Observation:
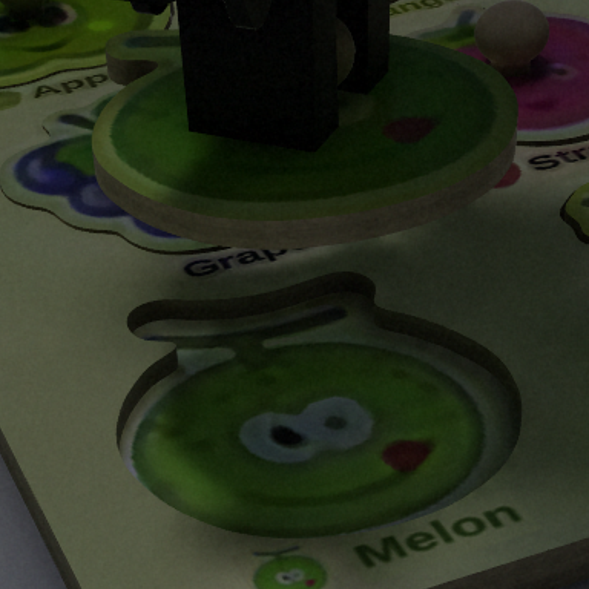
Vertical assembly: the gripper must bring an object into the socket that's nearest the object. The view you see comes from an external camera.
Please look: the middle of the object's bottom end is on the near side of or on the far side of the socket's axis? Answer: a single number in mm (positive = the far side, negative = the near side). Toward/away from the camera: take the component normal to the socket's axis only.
10.3
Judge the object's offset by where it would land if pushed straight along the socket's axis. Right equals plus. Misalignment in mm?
-0.9 mm
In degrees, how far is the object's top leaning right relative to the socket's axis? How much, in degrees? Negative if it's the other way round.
0.0
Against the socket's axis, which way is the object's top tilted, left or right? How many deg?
0.0°
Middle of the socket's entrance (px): (297, 388)
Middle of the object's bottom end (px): (281, 125)
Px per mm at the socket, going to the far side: 4.2
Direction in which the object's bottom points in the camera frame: [0.08, 0.76, 0.64]
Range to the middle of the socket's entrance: 24.7 cm
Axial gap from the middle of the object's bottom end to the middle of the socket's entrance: 35.1 mm
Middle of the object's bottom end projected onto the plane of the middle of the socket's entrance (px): (289, 346)
